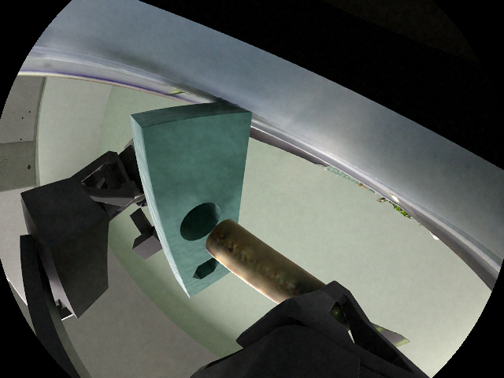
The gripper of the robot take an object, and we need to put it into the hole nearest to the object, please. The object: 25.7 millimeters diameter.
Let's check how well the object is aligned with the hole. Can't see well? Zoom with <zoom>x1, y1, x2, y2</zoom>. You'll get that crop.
<zoom>130, 160, 330, 360</zoom>
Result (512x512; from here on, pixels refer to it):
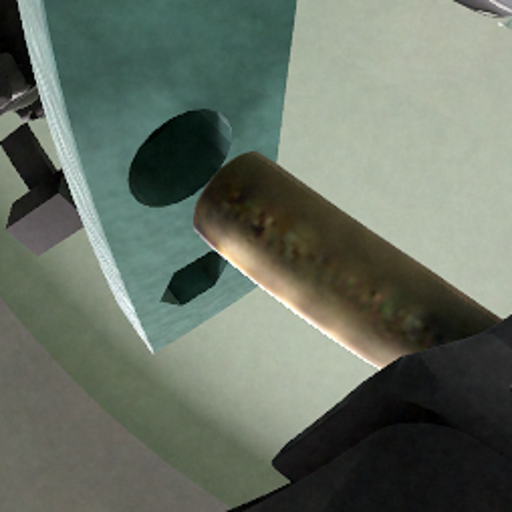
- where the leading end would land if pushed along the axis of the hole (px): (192, 155)
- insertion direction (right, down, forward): [-0.69, -0.50, 0.53]
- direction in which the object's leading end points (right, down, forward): [-0.80, -0.52, 0.29]
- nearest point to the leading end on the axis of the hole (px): (211, 193)
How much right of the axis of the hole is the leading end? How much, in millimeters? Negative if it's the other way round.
2.9
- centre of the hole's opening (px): (182, 160)
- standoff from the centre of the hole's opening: 12.9 mm
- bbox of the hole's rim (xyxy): [128, 109, 231, 206]
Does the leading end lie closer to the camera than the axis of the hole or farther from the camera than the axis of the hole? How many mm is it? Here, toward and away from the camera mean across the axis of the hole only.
1.2 mm farther
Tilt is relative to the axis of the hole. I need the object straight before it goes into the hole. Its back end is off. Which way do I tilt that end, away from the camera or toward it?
Toward the camera.
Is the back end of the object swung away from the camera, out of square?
Yes
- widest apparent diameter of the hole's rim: 121 px
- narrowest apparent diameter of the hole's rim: 75 px
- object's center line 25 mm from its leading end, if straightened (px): (289, 256)
